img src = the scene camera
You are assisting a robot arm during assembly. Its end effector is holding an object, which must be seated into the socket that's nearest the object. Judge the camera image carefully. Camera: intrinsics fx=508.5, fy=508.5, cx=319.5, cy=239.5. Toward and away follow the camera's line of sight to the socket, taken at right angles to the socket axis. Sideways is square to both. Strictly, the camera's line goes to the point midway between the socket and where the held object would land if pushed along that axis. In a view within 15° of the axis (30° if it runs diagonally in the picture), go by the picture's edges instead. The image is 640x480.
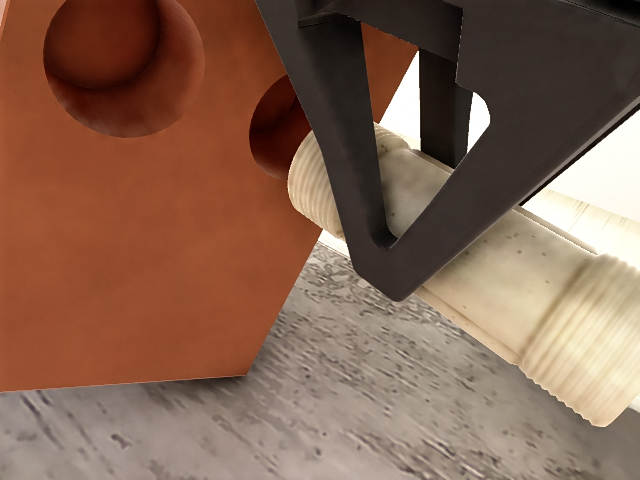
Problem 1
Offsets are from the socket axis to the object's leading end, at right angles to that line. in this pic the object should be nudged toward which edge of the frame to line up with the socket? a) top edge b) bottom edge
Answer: a
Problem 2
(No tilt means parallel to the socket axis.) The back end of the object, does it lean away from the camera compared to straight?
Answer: Yes
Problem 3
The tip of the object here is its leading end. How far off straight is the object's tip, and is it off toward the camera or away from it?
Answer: 14°, toward the camera
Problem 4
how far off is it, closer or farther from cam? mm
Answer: farther, 3.6 mm
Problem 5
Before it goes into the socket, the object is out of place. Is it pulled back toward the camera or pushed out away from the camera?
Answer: Pushed out
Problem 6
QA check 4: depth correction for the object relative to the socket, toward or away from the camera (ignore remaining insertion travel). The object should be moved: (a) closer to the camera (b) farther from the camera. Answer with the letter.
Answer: a
